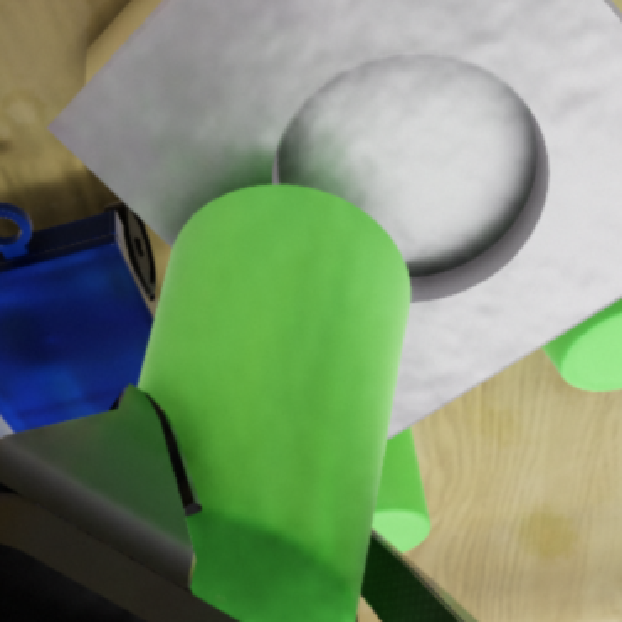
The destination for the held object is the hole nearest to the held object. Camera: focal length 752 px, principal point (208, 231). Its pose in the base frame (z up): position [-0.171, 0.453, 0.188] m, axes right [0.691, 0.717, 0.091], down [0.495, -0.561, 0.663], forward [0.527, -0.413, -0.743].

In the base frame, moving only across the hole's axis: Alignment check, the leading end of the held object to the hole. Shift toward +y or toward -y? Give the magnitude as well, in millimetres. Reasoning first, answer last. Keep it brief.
Move to the right ≈ 27.6 mm, along [0.62, 0.74, 0.26]
Move further from the camera ≈ -26.2 mm, along [0.68, -0.67, 0.29]
y: 27.6 × 0.74 + -26.2 × -0.67 = 38.0 mm
So: 38.0 mm +y
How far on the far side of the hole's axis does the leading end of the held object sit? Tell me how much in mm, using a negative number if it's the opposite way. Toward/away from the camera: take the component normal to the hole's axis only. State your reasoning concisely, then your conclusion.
Leading end at (285, 290), hole at (405, 186)
Gap along the axis ≈ 9.6 mm
Pushed straight in, it lands at (288, 273)
Its miss has a component of 93.7 px further from the camera
Scale that way ≈ 3.58 px/mm
Offset = 93.7 / 3.58 = 26.2 mm
So: +26.2
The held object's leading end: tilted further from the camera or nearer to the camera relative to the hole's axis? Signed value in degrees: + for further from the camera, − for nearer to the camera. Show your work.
If it were straight, the held object would be seen about 30° from end-on
It's seen about 37° from end-on
Its tail end leans 37 - 30 = 7° further from the camera, so its leading end points nearer to the camera
So: -7
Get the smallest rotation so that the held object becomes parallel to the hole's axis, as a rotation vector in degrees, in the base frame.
[-5, -4, -2]
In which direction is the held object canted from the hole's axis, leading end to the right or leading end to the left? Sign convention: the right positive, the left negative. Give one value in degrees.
+1
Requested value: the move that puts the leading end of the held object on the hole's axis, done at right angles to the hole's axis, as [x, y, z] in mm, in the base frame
[-0.9, 38.1, -0.4]
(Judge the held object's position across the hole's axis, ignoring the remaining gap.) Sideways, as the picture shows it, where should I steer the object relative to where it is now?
Further right
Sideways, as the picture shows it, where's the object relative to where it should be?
Too far left
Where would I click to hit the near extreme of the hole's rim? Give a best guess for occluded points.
(418, 51)
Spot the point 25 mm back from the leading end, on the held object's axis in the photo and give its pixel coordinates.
(271, 355)
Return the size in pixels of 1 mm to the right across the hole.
4.2
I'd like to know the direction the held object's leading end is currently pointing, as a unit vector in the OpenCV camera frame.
[0.21, -0.52, 0.83]
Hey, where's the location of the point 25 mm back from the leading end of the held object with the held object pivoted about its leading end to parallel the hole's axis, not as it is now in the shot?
(274, 345)
